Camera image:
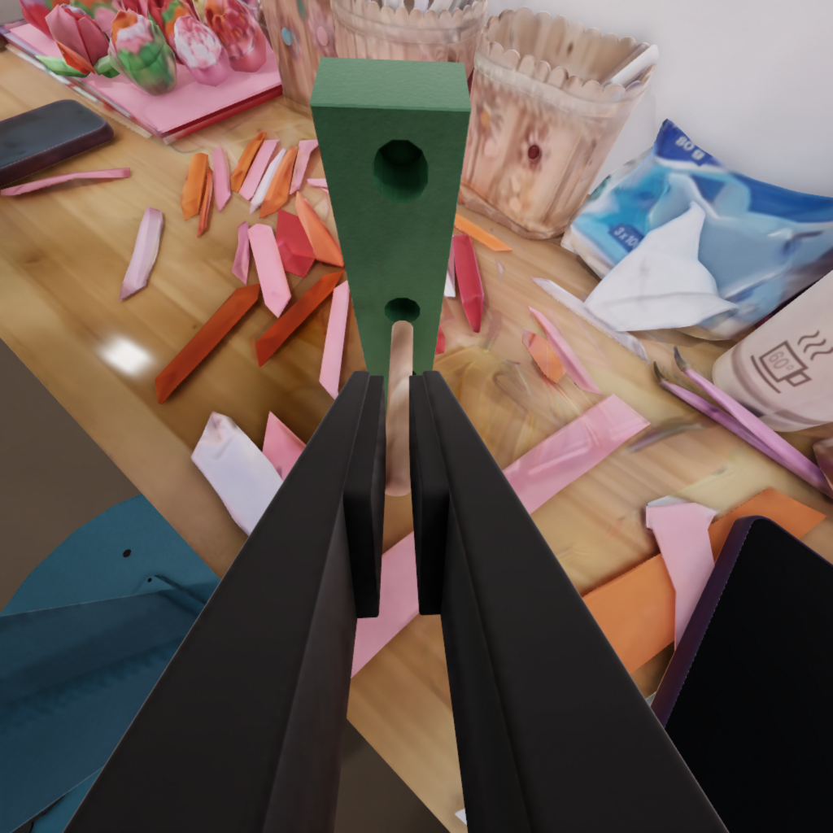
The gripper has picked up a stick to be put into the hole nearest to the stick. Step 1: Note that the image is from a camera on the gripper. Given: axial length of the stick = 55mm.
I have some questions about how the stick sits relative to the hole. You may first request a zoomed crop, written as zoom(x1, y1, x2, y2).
zoom(300, 250, 470, 420)
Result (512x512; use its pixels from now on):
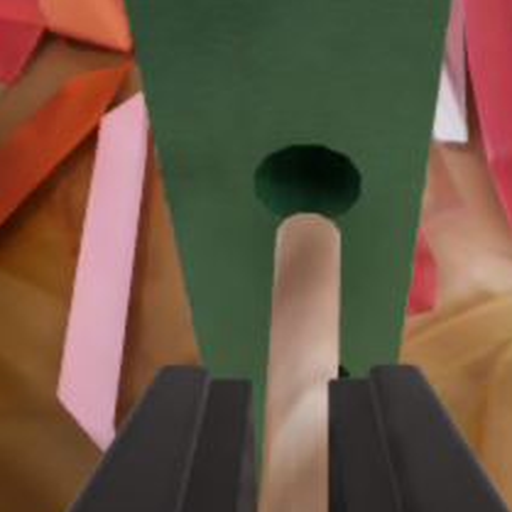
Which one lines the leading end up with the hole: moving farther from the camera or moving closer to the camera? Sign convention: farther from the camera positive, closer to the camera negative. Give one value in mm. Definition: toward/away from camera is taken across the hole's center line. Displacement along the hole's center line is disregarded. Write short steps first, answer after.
Leading end at (308, 233), hole at (307, 185)
Gap along the axis ≈ 11.7 mm
Pushed straight in, it lands at (309, 150)
Its miss has a component of 34.7 px closer to the camera
Scale that way ≈ 6.31 px/mm
Offset = 34.7 / 6.31 = 5.5 mm
Answer: 5.5
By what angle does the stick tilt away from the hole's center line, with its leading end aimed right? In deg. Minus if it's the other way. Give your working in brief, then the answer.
Leading end at (308, 233)
30 mm back along its center line: (299, 463)
If it were straight, that would be at (307, 486)
The difference has a component of 7.2 px left
At about 10.78 px/mm, that's 7.2 / 10.78 = 0.7 mm
Its back end leans asin(0.7 / 30) = 1° that way, so its leading end points right
Answer: 1
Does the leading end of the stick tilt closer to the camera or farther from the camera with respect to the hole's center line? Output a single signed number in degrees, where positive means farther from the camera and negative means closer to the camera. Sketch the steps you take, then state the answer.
If it were straight, the stick would be seen about 50° from end-on
It's seen about 42° from end-on
Its back end leans 50 - 42 = 8° closer to the camera, so its leading end points farther from the camera
Answer: 8
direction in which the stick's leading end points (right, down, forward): [0.00, -0.85, 0.53]
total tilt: 8°
